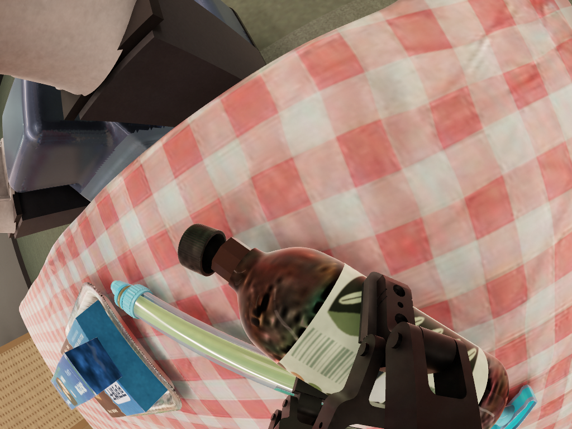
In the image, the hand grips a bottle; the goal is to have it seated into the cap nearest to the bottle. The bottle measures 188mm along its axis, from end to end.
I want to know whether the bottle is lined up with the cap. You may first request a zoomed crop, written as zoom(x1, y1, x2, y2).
zoom(190, 210, 380, 400)
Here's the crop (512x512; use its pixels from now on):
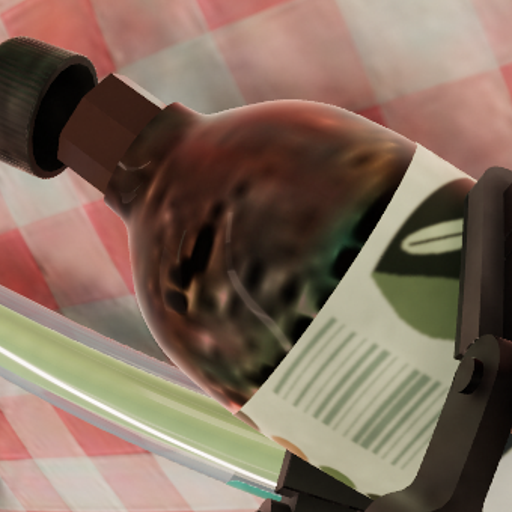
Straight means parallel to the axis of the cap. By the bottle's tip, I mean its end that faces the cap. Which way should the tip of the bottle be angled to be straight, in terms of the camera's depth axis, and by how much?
Away from the camera, 6°
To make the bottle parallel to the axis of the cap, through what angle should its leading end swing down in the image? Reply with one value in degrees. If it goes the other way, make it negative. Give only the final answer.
16
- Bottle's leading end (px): [91, 116]
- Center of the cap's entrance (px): [65, 118]
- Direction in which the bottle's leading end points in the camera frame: [-0.82, -0.52, 0.22]
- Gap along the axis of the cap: 5.7 mm
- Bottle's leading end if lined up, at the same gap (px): [87, 126]
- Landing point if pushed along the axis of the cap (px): [69, 108]
